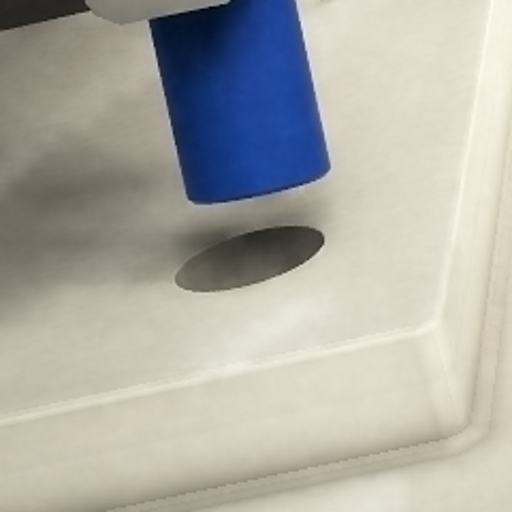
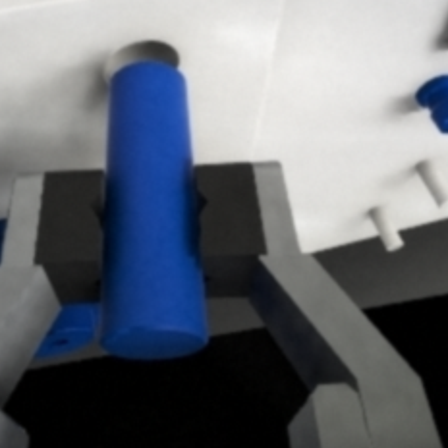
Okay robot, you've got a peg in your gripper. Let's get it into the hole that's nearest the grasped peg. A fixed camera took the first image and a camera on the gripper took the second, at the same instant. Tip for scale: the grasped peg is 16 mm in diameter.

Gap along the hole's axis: 7.6 mm

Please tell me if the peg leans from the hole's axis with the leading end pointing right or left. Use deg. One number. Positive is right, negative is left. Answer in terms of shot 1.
-4

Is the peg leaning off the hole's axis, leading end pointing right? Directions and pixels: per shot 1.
No
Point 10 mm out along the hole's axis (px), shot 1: (224, 174)

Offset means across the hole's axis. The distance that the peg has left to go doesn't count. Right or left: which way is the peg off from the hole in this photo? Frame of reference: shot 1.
It's off to the right.
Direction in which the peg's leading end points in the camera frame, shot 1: [0.20, 0.98, 0.09]
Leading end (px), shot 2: (147, 85)
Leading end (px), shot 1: (260, 187)
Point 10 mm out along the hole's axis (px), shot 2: (152, 104)
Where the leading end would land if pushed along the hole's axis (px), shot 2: (139, 58)
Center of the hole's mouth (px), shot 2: (141, 68)
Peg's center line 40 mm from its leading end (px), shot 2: (152, 282)
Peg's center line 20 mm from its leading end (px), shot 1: (221, 8)
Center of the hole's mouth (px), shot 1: (249, 257)
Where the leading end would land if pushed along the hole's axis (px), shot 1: (278, 250)

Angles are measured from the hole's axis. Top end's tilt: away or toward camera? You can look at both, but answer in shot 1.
away
